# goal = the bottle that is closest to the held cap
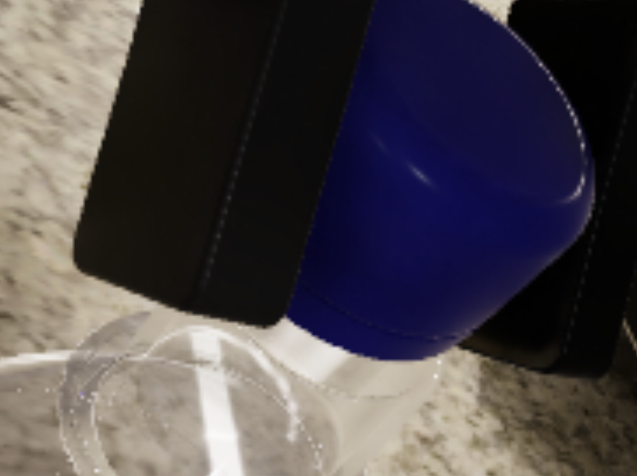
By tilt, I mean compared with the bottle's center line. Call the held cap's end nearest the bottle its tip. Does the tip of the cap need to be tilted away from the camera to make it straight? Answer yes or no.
no
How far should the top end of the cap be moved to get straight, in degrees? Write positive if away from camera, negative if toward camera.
+5°
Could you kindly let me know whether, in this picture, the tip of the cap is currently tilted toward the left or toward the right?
The tip is tilted toward the left.
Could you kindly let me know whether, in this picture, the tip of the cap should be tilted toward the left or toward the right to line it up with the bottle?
The tip should be tilted toward the right.
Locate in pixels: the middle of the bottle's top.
(332, 305)
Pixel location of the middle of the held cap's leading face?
(346, 221)
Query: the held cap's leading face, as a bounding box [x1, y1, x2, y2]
[187, 86, 477, 363]
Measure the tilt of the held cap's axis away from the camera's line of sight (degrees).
52°
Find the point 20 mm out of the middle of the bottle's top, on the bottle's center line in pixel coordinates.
(451, 163)
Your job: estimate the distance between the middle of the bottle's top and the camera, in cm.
11.7 cm
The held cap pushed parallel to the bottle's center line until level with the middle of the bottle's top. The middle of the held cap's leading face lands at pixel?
(297, 282)
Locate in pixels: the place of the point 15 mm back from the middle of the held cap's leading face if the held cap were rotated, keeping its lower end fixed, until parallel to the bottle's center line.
(439, 106)
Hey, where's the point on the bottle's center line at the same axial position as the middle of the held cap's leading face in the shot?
(382, 246)
